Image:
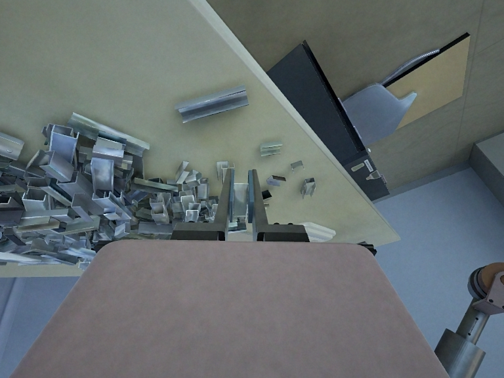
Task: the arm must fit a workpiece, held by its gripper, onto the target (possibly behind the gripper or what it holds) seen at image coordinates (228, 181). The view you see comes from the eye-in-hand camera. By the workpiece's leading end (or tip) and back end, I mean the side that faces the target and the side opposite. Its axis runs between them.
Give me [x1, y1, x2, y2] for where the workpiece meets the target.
[180, 110, 330, 260]
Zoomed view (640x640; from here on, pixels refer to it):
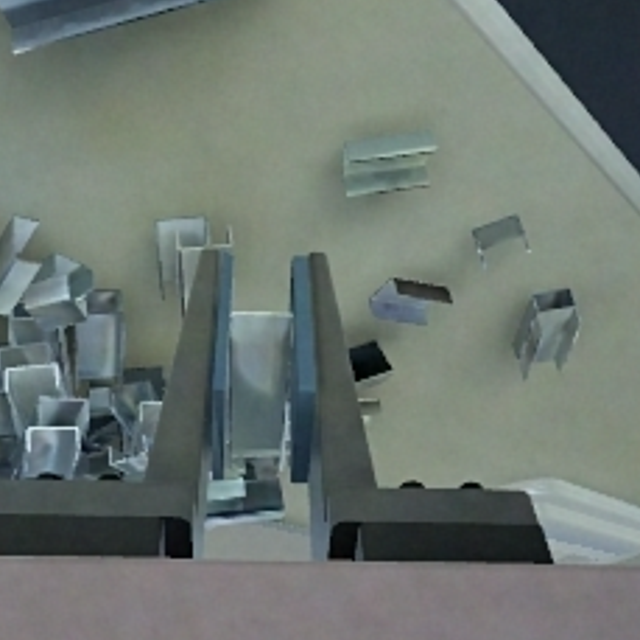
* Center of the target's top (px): (206,305)
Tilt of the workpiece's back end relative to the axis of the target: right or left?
Left
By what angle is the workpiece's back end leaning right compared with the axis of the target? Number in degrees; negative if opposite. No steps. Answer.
-9
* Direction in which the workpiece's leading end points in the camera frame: [-0.01, -0.80, 0.60]
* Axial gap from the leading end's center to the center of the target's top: 34.4 mm
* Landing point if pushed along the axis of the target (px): (236,252)
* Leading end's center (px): (258,386)
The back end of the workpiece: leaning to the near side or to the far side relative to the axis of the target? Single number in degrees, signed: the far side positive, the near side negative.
-8
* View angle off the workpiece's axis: 56 degrees
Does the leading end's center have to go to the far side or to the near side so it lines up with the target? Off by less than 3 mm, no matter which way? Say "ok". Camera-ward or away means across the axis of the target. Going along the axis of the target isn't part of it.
Far side
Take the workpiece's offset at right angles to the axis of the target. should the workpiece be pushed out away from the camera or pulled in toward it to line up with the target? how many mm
pushed out away from the camera, 20.8 mm
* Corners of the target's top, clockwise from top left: (177,251), (234,245), (229,350), (182,355)
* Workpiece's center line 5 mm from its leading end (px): (258,406)
